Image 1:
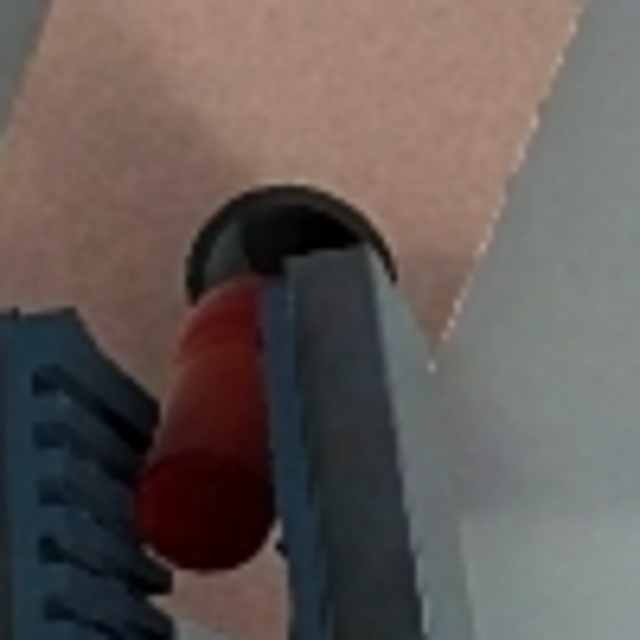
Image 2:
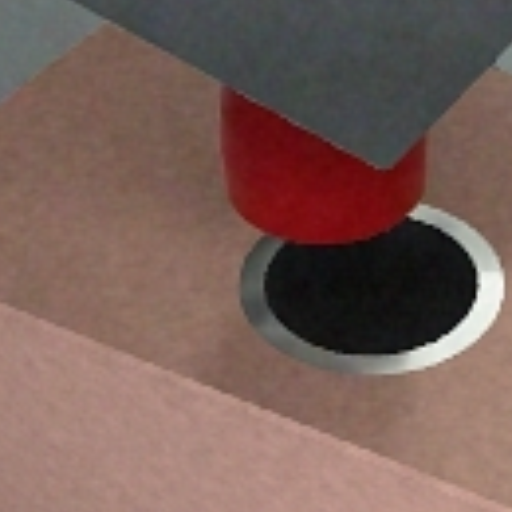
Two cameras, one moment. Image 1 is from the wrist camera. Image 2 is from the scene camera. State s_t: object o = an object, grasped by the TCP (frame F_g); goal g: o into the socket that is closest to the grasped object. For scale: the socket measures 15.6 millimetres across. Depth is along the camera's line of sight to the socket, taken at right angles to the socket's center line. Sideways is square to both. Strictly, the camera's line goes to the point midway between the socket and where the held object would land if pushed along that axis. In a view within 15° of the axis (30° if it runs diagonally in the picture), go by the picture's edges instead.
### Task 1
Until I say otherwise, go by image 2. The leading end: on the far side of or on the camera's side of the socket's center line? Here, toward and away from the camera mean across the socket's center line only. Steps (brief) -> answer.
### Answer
Image 2: leading end at (327, 179), socket at (372, 280)
Image 1: leading end at (263, 350), socket at (290, 285)
Let g be the gap along the axis, d the offset away from image 2's camera, and s the offset to the right in image 2
s ≈ -3.0 mm
In image 2 it looks 7.2 mm out along the axis: 0.74 g + 0.67 d + 0.01 s = 7.2
In image 1 it looks 0.0 mm across the axis (right is positive): -0.85 d - 0.53 s = 0.0
Solving: g = 8.1 mm, d = 1.9 mm
=> Far side
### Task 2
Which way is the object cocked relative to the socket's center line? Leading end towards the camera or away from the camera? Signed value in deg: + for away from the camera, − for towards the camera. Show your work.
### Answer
If it were straight, the object would be seen about 52° from end-on
It's seen about 51° from end-on
Its back end leans 52 - 51 = 1° towards the camera, so its leading end points away from the camera
=> 1
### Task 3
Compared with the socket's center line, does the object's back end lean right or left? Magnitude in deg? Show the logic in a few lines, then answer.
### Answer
Leading end at (327, 179)
10 mm back along its center line: (320, 61)
If it were straight, that would be at (323, 60)
The difference has a component of 2.8 px left
At about 15.32 px/mm, that's 2.8 / 15.32 = 0.2 mm
Its back end leans asin(0.2 / 10) = 1° that way, so its leading end points right
=> Left, 1°
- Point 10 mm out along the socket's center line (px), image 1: (274, 323)
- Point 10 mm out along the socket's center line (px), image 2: (371, 172)
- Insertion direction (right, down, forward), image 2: [-0.07, 0.74, 0.66]
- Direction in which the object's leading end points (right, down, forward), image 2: [-0.05, 0.73, 0.68]
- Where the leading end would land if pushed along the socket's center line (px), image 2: (330, 264)
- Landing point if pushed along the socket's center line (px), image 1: (276, 319)
